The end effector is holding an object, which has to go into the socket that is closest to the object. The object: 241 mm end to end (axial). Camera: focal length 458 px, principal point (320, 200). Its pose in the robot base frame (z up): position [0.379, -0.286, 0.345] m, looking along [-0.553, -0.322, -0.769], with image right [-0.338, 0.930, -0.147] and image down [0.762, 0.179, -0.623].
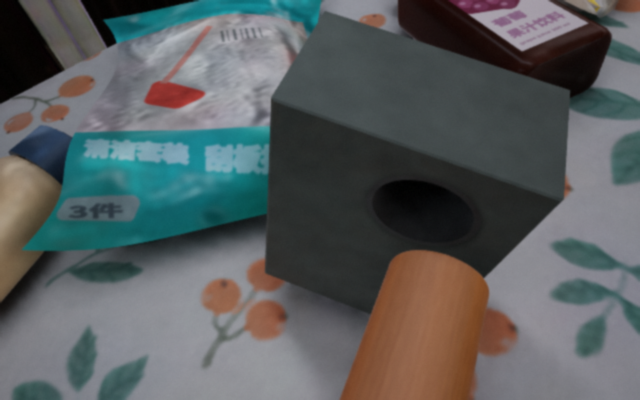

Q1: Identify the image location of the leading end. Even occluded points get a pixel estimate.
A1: (438, 277)
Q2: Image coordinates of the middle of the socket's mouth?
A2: (421, 213)
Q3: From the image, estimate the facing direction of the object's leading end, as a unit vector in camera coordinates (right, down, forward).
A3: [0.38, -0.74, 0.55]
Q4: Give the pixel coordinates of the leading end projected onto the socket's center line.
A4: (408, 258)
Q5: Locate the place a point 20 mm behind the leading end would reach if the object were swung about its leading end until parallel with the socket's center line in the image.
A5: (422, 348)
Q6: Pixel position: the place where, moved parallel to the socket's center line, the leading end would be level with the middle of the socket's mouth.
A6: (448, 231)
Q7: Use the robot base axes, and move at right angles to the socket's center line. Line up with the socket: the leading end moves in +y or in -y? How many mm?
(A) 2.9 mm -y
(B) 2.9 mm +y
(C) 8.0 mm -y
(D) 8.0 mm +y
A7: C
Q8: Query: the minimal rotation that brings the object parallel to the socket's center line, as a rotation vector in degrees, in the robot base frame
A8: [0, 1, 2]
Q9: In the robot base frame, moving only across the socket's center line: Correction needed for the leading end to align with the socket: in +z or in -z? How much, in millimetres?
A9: +z, 6.1 mm
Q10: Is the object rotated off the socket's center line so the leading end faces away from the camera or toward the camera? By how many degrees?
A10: away, 1°
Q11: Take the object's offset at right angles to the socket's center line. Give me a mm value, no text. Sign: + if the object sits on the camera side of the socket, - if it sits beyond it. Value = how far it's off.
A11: -5.3
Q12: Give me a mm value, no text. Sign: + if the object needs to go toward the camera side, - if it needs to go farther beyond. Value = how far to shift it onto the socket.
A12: 5.3
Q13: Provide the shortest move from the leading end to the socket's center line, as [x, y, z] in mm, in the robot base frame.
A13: [0.0, -8.0, 6.1]
